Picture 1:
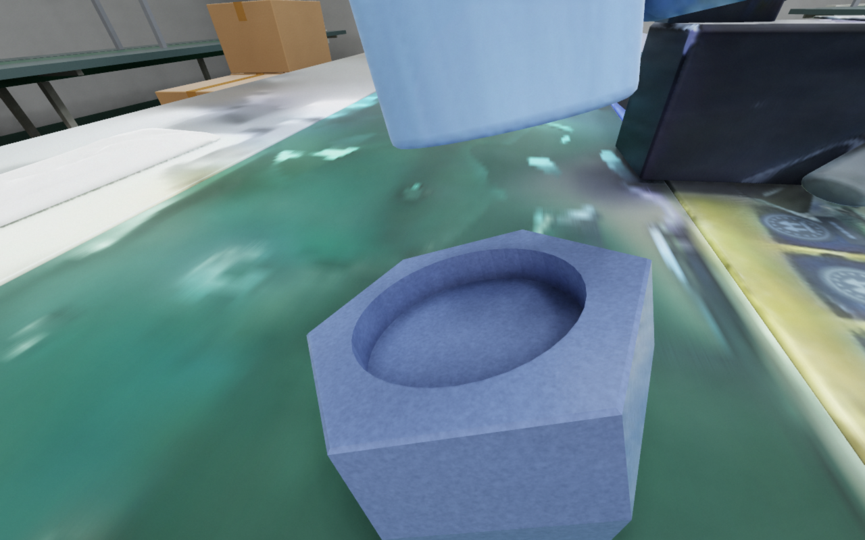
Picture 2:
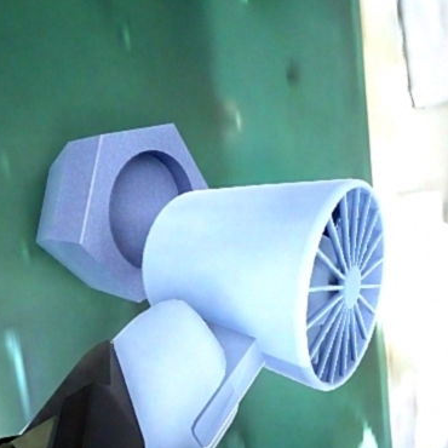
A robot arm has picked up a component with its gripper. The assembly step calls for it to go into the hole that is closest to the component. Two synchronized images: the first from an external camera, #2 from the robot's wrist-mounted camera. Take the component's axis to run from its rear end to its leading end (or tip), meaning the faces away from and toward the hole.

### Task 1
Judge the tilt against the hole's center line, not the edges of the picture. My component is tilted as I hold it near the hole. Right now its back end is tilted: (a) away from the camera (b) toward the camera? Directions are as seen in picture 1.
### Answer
b
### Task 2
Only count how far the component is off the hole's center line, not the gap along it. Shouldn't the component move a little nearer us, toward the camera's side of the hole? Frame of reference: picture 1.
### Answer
Yes
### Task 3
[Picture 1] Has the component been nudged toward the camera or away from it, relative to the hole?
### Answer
Away from it
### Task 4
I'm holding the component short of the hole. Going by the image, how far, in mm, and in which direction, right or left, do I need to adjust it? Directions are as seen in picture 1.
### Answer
19.7 mm, left
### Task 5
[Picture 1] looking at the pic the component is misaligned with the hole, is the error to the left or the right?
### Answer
to the right
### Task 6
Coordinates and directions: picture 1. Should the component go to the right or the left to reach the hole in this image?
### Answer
The left
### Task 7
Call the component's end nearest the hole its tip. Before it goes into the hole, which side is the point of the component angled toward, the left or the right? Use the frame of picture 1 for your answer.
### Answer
It's angled toward the left.
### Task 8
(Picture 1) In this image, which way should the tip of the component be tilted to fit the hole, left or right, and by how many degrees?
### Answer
Right, 4 degrees
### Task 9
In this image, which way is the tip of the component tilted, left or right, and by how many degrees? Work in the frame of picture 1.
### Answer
Left, 4 degrees
